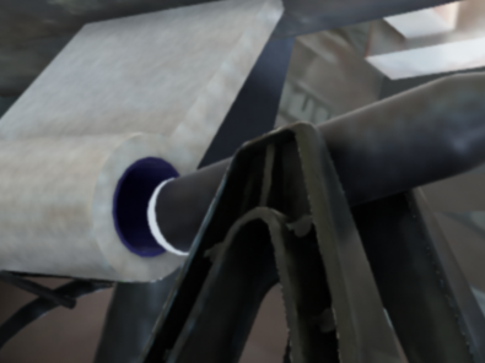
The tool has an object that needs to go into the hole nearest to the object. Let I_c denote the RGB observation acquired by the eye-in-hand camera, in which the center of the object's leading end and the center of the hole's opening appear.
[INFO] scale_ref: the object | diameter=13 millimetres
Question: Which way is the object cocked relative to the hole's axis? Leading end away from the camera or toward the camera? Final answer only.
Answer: away

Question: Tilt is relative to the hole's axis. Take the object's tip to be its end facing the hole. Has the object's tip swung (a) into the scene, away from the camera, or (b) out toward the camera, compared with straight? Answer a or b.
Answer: a

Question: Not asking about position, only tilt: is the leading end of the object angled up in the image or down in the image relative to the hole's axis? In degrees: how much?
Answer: down, 14°

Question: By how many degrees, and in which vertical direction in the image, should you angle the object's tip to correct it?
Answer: 14° up

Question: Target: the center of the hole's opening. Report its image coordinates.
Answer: (151, 206)

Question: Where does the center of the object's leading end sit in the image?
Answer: (171, 219)

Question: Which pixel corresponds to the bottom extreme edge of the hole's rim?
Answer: (149, 253)

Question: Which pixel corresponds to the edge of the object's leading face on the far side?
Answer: (197, 219)

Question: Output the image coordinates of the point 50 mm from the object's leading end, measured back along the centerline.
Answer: (412, 138)

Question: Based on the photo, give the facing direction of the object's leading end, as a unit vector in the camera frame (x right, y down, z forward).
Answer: [-0.75, 0.30, 0.58]

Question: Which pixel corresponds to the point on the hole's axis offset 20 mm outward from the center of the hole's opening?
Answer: (238, 208)

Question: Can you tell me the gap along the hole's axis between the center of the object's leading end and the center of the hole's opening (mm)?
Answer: 4.4 mm

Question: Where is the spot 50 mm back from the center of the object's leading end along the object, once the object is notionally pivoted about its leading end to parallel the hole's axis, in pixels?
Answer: (433, 227)

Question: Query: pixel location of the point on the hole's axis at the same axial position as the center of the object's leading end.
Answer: (169, 207)

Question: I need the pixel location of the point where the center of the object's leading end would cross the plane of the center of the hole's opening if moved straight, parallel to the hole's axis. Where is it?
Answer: (153, 219)

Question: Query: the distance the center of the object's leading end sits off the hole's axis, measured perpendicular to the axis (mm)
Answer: 2.2 mm
